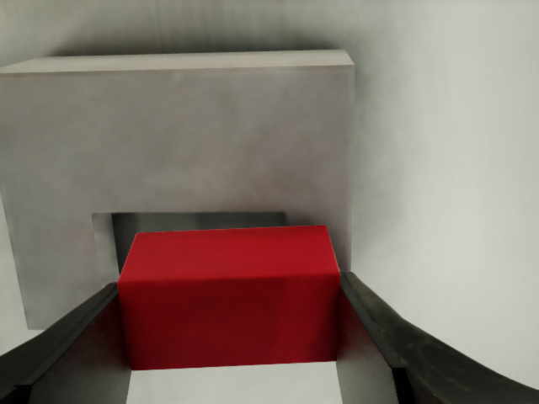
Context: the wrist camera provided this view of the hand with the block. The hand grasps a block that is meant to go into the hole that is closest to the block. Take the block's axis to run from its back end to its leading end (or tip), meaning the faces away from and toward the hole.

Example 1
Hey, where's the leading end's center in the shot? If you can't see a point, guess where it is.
(234, 268)

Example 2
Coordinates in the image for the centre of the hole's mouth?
(191, 258)

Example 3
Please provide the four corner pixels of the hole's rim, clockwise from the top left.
(90, 212), (285, 211), (287, 302), (104, 302)

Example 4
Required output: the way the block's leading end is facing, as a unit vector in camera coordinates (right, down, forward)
[-0.04, -0.40, 0.92]

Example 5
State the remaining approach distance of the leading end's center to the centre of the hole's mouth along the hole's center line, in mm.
4.0 mm

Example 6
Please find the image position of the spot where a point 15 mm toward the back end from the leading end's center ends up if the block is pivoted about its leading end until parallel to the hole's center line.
(227, 296)

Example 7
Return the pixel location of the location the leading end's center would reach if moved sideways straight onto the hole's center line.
(188, 265)

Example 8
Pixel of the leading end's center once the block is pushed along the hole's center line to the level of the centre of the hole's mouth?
(235, 262)

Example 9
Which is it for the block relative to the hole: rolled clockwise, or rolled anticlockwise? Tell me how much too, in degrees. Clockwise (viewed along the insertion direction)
0 deg

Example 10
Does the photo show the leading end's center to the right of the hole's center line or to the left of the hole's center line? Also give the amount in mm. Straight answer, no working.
right, 12.0 mm

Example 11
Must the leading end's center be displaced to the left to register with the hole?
yes

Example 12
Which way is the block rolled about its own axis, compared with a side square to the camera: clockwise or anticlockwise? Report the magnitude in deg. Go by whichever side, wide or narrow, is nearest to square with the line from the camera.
anticlockwise, 5 deg

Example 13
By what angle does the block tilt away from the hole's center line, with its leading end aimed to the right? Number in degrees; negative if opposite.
-6

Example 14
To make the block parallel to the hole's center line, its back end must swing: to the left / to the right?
left
